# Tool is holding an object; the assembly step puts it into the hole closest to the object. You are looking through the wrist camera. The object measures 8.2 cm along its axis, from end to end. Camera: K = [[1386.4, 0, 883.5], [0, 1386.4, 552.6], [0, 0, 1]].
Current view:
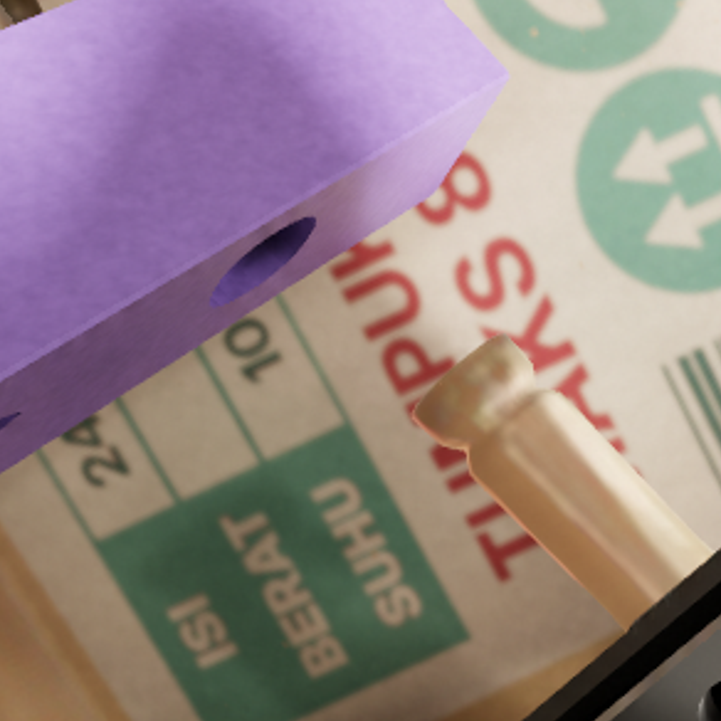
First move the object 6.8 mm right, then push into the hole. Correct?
No. That move goes the wrong way. Move the object 6.8 mm left. Then push it straight in.
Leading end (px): (455, 372)
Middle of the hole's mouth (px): (263, 261)
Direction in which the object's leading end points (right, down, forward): [-0.67, -0.72, -0.20]
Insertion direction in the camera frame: [-0.67, -0.72, -0.19]
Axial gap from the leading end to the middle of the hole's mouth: 23.5 mm
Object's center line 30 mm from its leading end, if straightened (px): (632, 552)
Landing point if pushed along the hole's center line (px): (308, 222)
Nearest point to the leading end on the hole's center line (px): (413, 411)
